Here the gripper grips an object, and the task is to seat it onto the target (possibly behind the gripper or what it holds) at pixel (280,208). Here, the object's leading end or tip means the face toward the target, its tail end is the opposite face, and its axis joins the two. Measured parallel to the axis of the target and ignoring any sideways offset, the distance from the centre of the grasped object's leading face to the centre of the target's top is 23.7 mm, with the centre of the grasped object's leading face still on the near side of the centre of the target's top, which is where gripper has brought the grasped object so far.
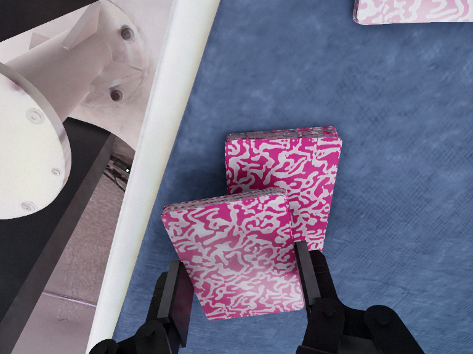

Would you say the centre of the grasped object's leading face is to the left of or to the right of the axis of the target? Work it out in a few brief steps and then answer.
Leading end at [241, 259], target at [280, 208]
Gap along the axis ≈ 23.7 mm
Pushed straight on, it lands at [238, 228]
Its miss has a component of 44.3 px to the left
Scale that way ≈ 1.74 px/mm
Offset = 44.3 / 1.74 = 25.5 mm
Answer: left
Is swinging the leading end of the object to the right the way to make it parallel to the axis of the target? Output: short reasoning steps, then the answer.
Leading end at [241, 259]
10 mm back along its center line: [241, 275]
If it were straight, that would be at [242, 274]
The difference has a component of 1.1 px to the left
At about 1.98 px/mm, that's 1.1 / 1.98 = 0.6 mm
Its tail end leans asin(0.6 / 10) = 3° that way, so its leading end points to the right
Answer: no
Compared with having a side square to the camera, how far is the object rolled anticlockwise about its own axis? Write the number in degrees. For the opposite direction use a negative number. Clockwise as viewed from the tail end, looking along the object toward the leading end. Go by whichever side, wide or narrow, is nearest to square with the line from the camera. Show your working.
Across its leading end, its midline runs from [187, 267] to [296, 252]
Square to the camera, that would run from [185, 260] to [296, 259]
So it's rolled about 11° anticlockwise
Answer: 11
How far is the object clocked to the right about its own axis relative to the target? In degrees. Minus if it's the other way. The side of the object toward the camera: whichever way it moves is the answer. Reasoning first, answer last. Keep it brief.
Across its leading end, its midline runs from [187, 267] to [296, 252]
Matched to the target, that would run from [185, 260] to [296, 259]
So it's rolled about 11° to the left
Answer: -11
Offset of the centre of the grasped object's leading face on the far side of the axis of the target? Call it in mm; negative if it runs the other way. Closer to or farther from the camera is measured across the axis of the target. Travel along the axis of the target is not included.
10.7
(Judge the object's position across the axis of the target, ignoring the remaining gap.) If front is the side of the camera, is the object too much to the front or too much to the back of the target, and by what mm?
Too much to the back, 10.7 mm.
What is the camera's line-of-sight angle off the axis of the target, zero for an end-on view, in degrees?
41
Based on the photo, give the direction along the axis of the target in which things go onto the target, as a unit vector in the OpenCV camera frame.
[-0.05, -0.56, 0.83]
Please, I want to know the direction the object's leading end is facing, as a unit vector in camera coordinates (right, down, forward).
[0.00, -0.57, 0.82]
